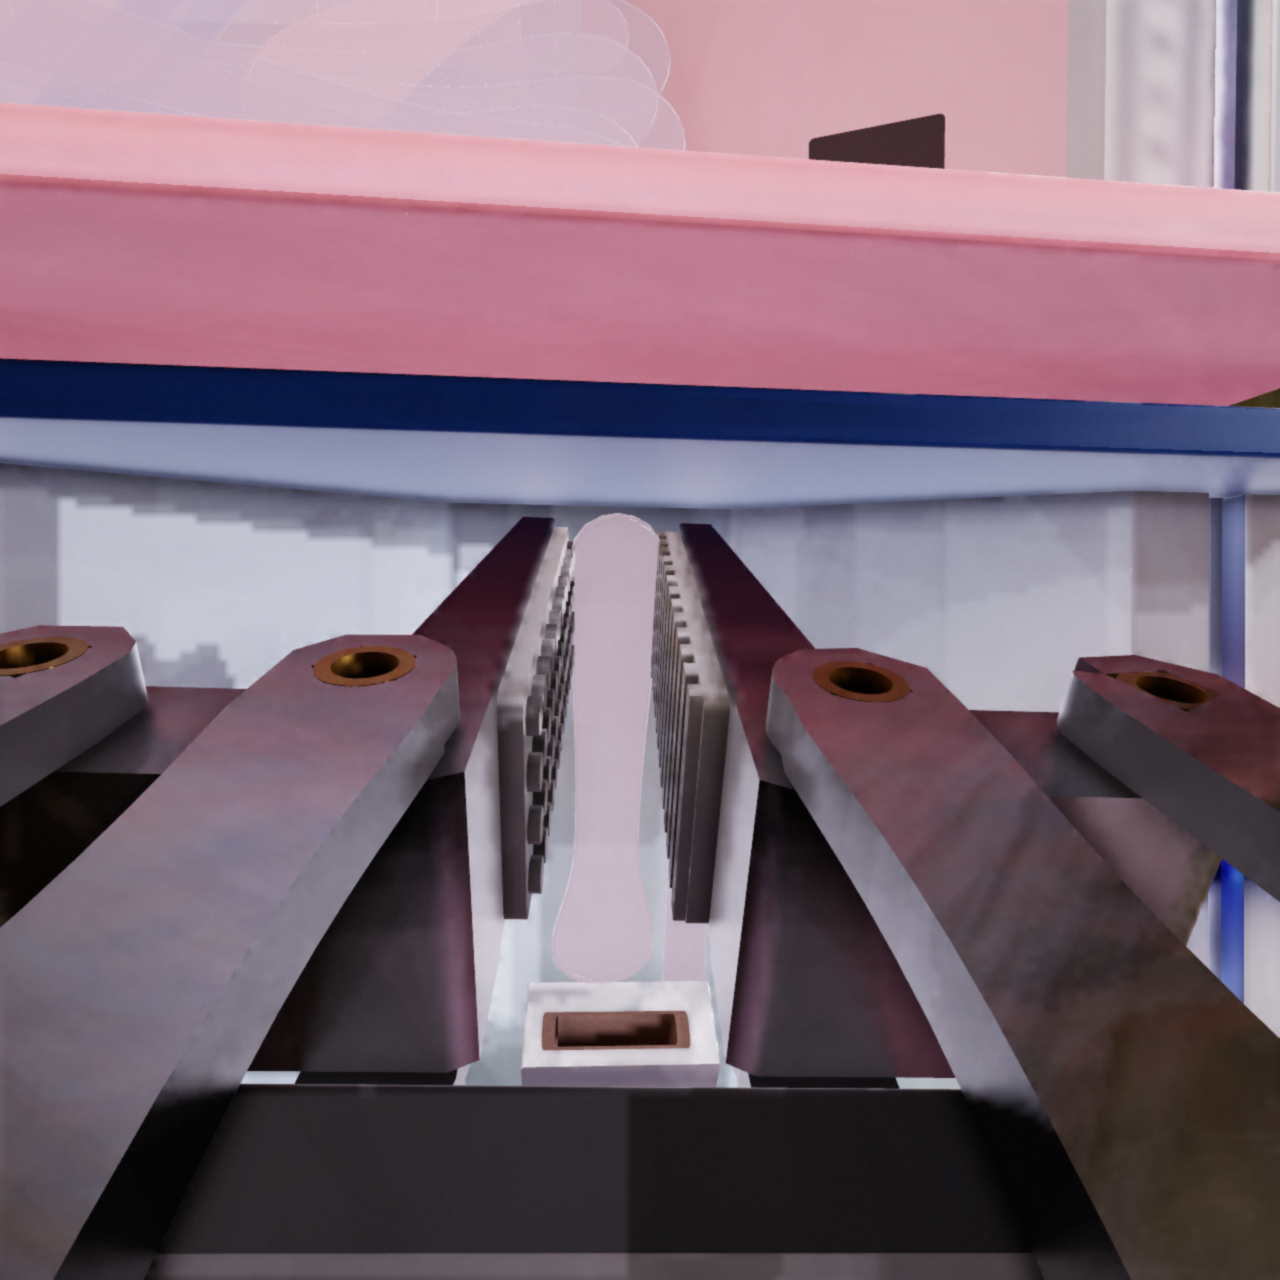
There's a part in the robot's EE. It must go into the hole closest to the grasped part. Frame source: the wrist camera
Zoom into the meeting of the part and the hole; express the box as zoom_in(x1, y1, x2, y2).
zoom_in(320, 640, 810, 1130)
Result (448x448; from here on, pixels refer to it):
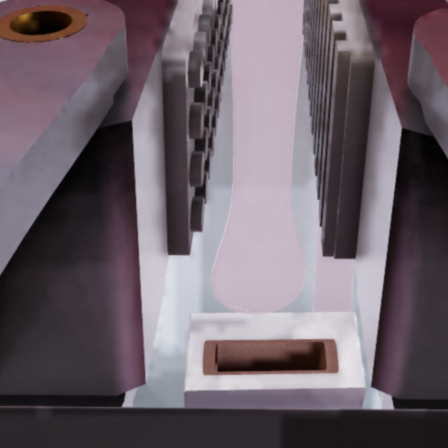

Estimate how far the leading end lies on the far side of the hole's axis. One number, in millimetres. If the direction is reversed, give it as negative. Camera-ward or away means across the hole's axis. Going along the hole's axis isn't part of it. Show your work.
Leading end at (257,312), hole at (270,356)
Gap along the axis ≈ 7.1 mm
Pushed straight in, it lands at (256,328)
Its miss has a component of 26.5 px away from the camera
Scale that way ≈ 3.75 px/mm
Offset = 26.5 / 3.75 = 7.1 mm
So: 7.1

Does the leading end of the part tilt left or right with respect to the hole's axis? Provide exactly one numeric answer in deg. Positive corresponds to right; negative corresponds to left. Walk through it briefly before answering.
Leading end at (257,312)
50 mm back along its center line: (261,191)
If it were straight, that would be at (267,174)
The difference has a component of 4.0 px left
At about 4.71 px/mm, that's 4.0 / 4.71 = 0.8 mm
Its rear end leans asin(0.8 / 50) = 1° that way, so its leading end points right
So: 1

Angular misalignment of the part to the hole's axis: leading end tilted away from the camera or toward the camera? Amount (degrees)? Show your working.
Leading end at (257,312)
50 mm back along its center line: (261,191)
If it were straight, that would be at (267,174)
The difference has a component of 16.8 px toward the camera
At about 3.6 px/mm, that's 16.8 / 3.6 = 4.7 mm
Its rear end leans asin(4.7 / 50) = 5° that way, so its leading end points away from the camera
So: away, 5 degrees

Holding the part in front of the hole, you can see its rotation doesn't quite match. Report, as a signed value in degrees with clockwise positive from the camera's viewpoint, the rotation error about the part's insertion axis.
-2 degrees

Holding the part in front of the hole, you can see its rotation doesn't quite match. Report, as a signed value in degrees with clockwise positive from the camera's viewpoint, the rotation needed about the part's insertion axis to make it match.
+2 degrees

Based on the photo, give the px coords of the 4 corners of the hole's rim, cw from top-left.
(215,343), (324,341), (327,370), (214,371)

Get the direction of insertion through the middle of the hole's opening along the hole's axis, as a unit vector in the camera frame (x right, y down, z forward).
[-0.07, 0.84, 0.54]

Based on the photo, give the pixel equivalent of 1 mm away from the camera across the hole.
3.9

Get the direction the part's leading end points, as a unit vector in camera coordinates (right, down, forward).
[-0.05, 0.79, 0.61]

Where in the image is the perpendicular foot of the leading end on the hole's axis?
(272,340)
